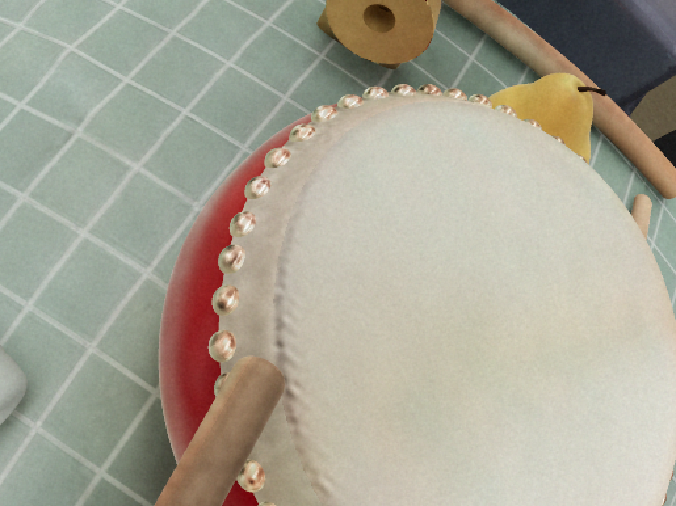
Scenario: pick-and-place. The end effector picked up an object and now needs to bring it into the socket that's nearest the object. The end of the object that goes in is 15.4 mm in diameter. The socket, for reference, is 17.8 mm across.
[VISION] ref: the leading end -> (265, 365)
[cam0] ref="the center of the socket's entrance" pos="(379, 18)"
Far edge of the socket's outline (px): (374, 30)
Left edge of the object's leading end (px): (245, 354)
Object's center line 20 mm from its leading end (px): (232, 426)
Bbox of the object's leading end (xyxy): [245, 351, 286, 379]
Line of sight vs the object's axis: 68°
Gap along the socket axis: 242.6 mm
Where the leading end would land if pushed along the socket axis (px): (408, 21)
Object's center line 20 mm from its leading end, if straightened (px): (239, 425)
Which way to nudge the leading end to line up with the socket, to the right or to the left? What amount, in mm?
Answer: 14.6 mm left
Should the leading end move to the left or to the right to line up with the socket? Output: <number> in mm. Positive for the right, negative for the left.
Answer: -14.6
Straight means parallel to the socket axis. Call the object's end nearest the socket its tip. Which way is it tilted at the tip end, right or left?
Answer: right
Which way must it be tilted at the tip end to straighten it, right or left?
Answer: left
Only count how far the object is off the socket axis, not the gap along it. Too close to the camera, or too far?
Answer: Too close.
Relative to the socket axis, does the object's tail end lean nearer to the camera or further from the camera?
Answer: Further
